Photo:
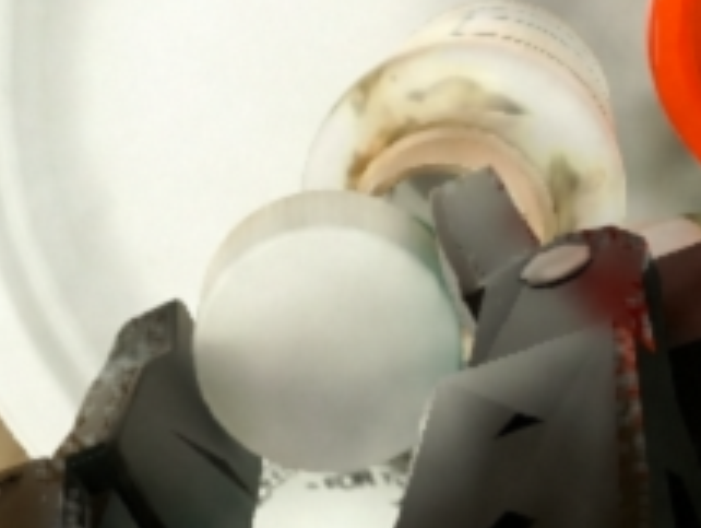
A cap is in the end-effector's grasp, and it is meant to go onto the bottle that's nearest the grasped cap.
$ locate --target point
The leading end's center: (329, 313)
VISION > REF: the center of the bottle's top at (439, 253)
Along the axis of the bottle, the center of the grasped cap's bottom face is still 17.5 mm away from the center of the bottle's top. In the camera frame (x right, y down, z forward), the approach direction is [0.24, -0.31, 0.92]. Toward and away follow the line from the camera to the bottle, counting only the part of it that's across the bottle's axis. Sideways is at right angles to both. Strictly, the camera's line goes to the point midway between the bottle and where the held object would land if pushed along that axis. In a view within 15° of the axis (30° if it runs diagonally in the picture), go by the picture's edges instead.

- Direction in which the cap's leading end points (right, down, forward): [0.07, -0.37, 0.93]
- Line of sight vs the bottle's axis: 17°
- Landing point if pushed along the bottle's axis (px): (357, 265)
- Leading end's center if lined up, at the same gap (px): (420, 301)

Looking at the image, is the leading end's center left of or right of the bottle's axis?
Left

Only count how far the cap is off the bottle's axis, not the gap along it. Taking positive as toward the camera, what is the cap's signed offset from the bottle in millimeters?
-5.8 mm

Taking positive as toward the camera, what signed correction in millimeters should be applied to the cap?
+5.8 mm

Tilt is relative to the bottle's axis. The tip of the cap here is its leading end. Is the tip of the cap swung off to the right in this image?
No.

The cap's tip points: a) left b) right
a
